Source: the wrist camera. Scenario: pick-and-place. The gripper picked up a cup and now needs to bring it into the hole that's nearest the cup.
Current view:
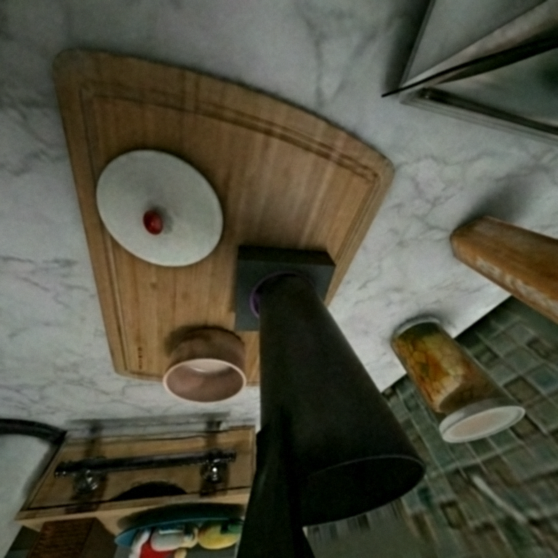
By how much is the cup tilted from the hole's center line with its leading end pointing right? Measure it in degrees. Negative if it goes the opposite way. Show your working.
Leading end at (288, 302)
50 mm back along its center line: (297, 332)
If it were straight, that would be at (295, 334)
The difference has a component of 2.4 px right
At about 1.01 px/mm, that's 2.4 / 1.01 = 2.4 mm
Its tail end leans asin(2.4 / 50) = 3° that way, so its leading end points left
So: -3
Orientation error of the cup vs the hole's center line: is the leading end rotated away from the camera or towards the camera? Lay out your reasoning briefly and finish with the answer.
If it were straight, the cup would be seen about 41° from end-on
It's seen about 38° from end-on
Its tail end leans 41 - 38 = 3° towards the camera, so its leading end points away from the camera
So: Away
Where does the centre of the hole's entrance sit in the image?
(283, 300)
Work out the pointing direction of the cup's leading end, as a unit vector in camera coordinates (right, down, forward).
[-0.14, -0.51, 0.85]
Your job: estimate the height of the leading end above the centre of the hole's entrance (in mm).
4.2 mm
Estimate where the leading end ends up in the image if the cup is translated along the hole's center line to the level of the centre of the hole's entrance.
(287, 299)
